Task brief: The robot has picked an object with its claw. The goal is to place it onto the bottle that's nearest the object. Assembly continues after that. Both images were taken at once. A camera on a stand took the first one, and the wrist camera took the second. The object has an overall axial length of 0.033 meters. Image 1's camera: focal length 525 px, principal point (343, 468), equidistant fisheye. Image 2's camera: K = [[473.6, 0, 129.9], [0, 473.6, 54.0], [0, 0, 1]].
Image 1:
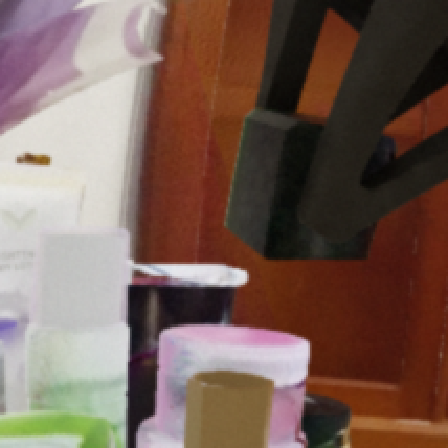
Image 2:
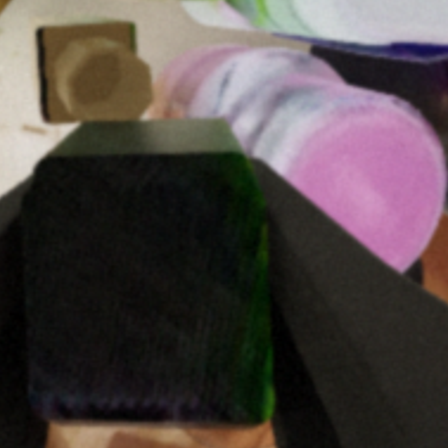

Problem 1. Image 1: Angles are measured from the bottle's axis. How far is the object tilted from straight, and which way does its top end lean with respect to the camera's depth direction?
21 degrees, top end toward the camera
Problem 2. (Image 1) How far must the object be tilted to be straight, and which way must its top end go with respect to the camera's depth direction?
21 degrees, top end away from the camera
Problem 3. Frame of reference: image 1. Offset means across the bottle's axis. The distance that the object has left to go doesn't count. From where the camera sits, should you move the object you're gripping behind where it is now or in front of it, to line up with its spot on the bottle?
In front
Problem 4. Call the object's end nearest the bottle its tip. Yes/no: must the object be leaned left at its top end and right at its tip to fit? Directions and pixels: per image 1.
yes
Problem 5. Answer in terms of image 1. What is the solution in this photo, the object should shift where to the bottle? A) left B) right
A
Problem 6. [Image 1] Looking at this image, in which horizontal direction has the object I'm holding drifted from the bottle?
To the right.
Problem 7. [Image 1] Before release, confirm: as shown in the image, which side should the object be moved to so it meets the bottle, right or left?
Left
